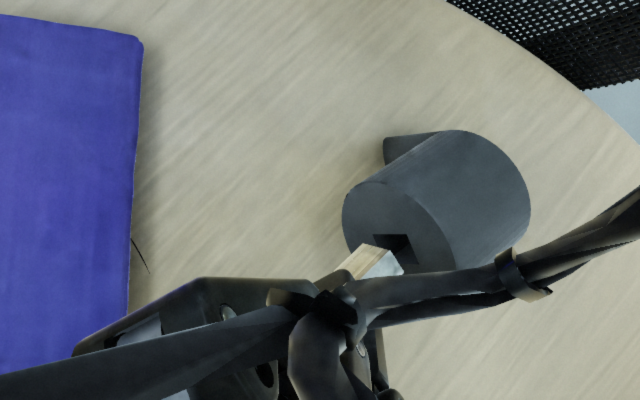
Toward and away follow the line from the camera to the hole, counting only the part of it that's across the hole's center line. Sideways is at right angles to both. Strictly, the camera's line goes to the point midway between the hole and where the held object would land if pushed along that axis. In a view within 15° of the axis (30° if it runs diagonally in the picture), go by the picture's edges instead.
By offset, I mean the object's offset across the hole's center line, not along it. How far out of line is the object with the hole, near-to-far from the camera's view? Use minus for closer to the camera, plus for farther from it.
-3 mm

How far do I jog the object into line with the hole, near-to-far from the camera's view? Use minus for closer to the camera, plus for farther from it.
+3 mm

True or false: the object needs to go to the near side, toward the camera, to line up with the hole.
False

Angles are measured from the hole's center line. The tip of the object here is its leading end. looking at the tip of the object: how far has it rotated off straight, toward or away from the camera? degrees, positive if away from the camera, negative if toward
-13°

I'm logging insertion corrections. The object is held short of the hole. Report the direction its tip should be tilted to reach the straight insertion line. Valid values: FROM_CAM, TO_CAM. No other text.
FROM_CAM

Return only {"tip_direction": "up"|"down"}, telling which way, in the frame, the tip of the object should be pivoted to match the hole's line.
{"tip_direction": "down"}

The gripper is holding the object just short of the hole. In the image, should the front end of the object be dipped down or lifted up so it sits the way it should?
down
